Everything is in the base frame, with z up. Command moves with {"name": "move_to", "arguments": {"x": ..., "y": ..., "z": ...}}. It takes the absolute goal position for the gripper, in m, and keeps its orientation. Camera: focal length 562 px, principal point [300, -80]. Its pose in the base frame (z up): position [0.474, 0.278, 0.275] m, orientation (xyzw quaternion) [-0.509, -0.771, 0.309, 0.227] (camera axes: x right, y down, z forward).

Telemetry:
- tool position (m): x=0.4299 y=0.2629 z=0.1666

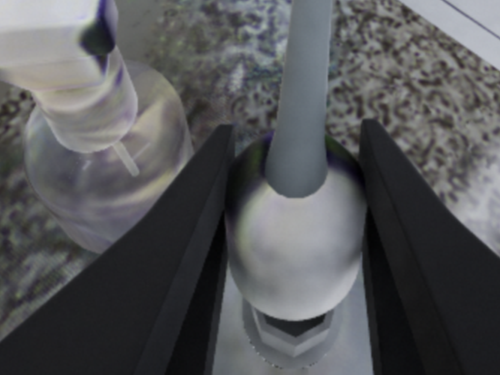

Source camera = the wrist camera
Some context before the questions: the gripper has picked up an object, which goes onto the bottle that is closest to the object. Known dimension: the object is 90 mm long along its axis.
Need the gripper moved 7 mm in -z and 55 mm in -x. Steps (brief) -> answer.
Now at x=0.4299 y=0.2629 z=0.1666
Move by x=-0.0550 y=0.0000 z=-0.0070
x: 0.4299 - 0.0550 = 0.3749
y: 0.2629 + 0.0000 = 0.2629
z: 0.1666 - 0.0070 = 0.1596
Answer: {"name": "move_to", "arguments": {"x": 0.3749, "y": 0.2629, "z": 0.1596}}
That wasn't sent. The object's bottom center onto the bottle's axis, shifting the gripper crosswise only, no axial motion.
{"name": "move_to", "arguments": {"x": 0.4312, "y": 0.2642, "z": 0.1666}}
